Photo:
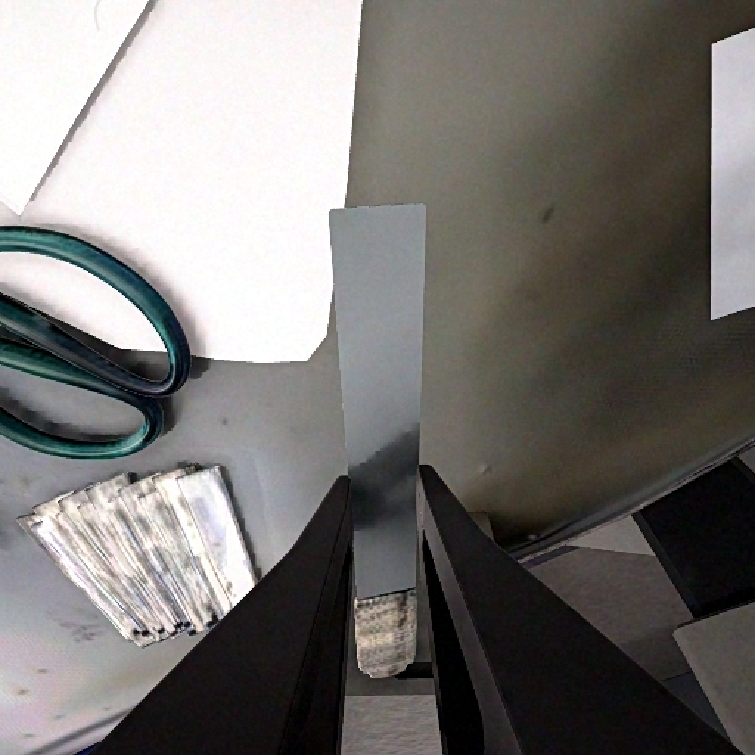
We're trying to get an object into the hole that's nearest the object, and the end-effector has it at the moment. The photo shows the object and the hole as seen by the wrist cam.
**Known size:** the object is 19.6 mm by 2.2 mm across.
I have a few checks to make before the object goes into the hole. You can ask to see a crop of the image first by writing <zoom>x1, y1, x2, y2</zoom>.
<zoom>230, 475, 510, 755</zoom>
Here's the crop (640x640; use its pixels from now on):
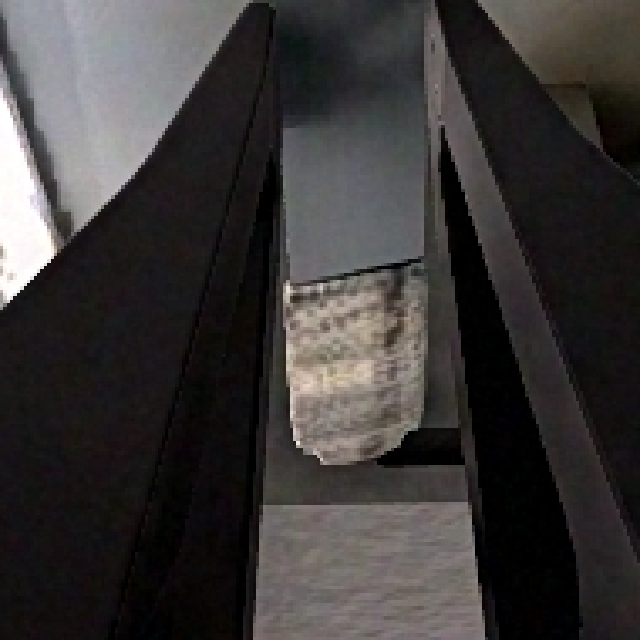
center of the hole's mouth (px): [445, 446]
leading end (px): [360, 453]
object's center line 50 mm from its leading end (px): [355, 237]
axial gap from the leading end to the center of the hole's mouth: 11.6 mm
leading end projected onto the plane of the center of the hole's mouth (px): [362, 492]
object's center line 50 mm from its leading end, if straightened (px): [349, 244]
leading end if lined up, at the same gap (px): [446, 406]

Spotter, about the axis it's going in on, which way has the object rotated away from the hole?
Counterclockwise

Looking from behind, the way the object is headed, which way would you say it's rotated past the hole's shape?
Counterclockwise.

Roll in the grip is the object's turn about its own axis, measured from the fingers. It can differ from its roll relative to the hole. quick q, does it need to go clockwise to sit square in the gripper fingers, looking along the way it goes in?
yes

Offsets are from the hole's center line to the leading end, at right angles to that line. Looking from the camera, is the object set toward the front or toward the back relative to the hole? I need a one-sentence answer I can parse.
It is set toward the front.

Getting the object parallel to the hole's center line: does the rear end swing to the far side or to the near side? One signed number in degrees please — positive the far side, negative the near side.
-1

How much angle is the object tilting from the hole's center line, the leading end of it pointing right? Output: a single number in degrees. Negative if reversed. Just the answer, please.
-1

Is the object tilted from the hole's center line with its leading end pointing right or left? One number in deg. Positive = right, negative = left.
-1

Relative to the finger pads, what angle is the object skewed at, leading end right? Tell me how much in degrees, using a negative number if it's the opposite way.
0
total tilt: 1°
